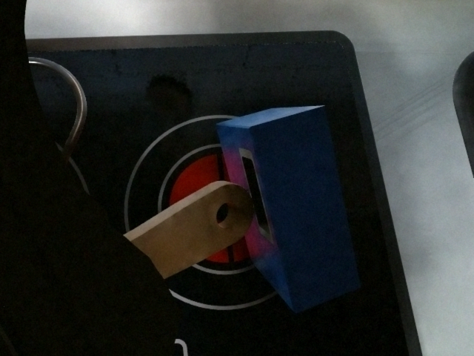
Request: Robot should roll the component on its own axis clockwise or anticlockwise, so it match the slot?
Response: anticlockwise
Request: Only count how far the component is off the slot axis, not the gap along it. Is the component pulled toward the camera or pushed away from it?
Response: pushed
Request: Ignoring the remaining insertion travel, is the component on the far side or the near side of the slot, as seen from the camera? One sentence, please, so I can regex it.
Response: It is on the far side.
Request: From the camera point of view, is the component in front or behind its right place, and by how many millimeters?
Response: Behind, 2.5 mm
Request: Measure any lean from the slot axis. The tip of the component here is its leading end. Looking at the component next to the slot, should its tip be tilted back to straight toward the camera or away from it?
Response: Its tip should be tilted back toward the camera.
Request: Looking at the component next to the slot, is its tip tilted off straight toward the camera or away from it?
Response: Its tip is tilted off away from the camera.
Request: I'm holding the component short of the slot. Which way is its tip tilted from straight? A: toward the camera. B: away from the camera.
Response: B
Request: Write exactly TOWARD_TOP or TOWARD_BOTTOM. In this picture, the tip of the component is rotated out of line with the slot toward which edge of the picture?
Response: TOWARD_TOP
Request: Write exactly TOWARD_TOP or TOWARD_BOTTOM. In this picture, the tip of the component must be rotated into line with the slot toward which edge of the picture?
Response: TOWARD_BOTTOM
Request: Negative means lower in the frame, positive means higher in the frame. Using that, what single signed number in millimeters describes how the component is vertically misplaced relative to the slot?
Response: -0.7 mm
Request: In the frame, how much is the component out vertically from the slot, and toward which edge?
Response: 0.7 mm, toward the bottom edge
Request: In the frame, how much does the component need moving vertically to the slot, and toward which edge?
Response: 0.7 mm, toward the top edge
